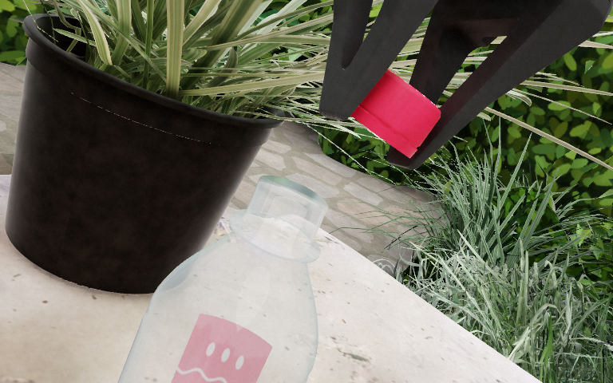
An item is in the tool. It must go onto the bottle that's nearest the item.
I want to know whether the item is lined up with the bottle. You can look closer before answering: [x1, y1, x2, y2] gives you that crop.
[190, 20, 450, 280]
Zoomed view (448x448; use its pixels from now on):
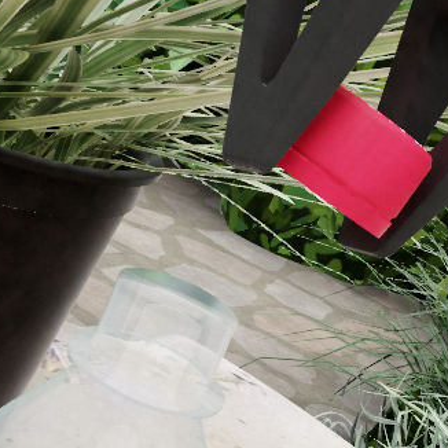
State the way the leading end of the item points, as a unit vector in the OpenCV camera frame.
[-0.58, 0.80, 0.16]
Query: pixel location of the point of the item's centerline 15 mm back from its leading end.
[359, 124]
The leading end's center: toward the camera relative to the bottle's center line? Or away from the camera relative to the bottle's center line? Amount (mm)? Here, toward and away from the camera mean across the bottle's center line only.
away, 6.8 mm
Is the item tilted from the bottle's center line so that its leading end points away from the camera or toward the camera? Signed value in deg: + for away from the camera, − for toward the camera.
-8
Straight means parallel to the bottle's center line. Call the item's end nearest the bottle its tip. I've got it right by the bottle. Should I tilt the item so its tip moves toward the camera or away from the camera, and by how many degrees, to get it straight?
Tip away from the camera, 8°
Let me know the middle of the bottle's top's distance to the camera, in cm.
20.5 cm
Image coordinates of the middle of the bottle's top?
[179, 297]
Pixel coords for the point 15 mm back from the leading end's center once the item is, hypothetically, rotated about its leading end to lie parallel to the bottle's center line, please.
[345, 116]
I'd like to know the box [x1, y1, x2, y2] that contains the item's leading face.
[244, 140, 379, 238]
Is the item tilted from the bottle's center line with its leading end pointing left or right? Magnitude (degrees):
left, 12°
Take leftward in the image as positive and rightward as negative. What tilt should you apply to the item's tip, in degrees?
-12°
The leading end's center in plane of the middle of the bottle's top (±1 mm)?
no
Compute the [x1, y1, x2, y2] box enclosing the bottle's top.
[118, 266, 238, 330]
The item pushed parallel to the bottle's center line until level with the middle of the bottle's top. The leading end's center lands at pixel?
[251, 319]
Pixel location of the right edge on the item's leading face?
[379, 238]
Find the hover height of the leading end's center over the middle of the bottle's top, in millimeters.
28.7 mm
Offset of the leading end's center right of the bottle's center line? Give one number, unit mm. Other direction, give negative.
14.6
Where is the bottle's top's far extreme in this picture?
[188, 281]
